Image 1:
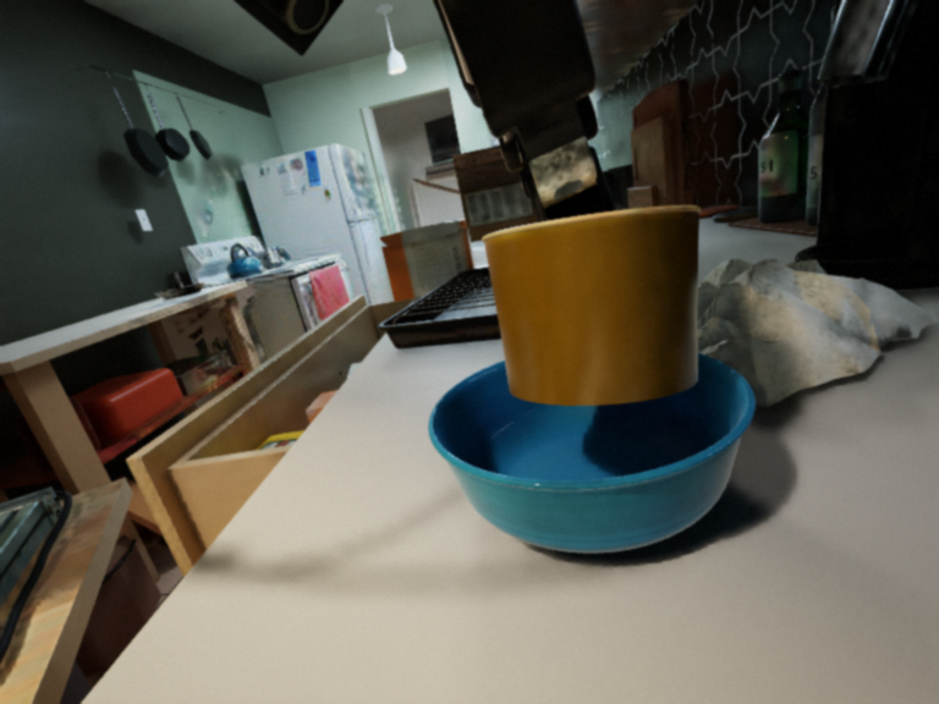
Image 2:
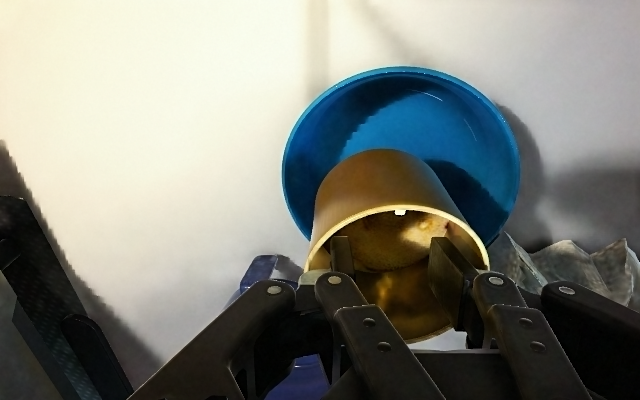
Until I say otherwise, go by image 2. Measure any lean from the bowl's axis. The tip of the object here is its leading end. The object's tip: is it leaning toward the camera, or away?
toward
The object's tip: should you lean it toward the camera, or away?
away
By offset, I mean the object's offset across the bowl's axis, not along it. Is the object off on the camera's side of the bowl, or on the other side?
the other side
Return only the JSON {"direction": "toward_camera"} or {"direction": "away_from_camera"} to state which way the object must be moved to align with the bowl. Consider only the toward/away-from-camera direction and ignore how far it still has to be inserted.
{"direction": "toward_camera"}
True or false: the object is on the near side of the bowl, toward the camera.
False
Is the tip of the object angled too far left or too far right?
Too far left
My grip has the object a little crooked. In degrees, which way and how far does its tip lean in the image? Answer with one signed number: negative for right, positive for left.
9°
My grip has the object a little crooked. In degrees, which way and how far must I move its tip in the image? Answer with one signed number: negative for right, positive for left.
-9°
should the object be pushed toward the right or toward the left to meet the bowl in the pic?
toward the right
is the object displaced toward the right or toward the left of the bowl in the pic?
toward the left
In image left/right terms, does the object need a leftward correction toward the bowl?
No
